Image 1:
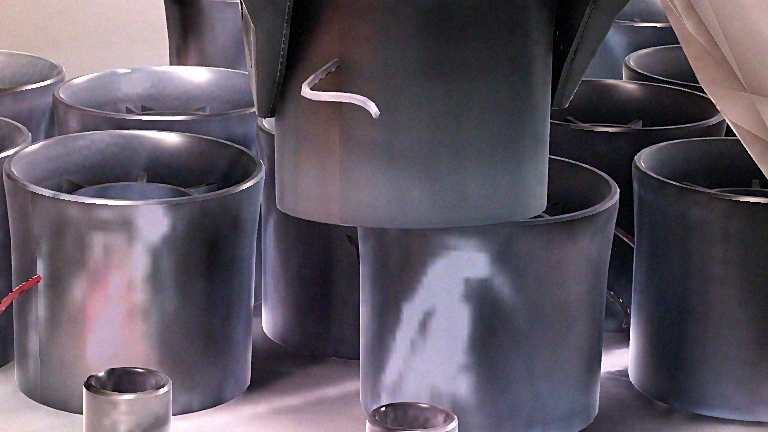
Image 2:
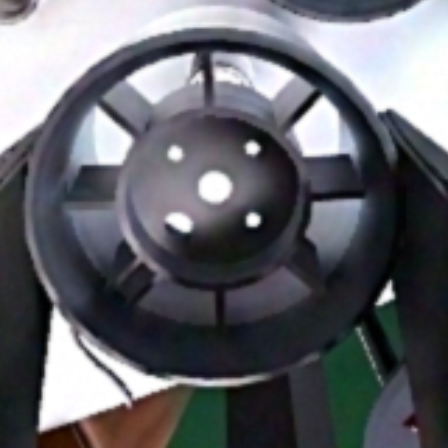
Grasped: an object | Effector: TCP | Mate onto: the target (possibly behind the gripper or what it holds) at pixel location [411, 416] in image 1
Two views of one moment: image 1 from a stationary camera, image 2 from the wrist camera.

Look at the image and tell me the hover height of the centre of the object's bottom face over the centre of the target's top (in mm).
41 mm
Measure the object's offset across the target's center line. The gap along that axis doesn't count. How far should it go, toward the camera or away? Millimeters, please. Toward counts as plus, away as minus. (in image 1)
+6 mm
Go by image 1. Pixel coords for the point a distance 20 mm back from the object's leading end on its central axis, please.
(412, 102)
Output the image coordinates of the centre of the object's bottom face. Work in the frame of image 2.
(216, 134)
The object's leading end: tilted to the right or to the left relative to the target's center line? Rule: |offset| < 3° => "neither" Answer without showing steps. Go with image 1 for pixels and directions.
neither
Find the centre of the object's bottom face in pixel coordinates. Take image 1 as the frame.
(411, 204)
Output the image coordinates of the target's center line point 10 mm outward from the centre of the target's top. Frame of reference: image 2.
(218, 110)
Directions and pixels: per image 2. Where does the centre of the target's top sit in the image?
(219, 97)
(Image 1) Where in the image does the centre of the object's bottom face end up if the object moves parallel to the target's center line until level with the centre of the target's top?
(404, 406)
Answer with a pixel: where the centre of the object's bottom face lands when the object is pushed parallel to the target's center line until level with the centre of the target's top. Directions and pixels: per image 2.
(218, 75)
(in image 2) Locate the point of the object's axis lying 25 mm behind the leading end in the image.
(215, 171)
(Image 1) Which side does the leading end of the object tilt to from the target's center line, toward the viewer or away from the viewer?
Toward
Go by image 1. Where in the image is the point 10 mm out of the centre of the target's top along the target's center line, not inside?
(413, 367)
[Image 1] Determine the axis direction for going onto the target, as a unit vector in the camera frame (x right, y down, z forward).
[-0.03, 0.96, 0.28]
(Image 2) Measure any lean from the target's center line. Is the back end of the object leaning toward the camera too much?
Yes
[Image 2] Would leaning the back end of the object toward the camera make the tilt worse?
Yes
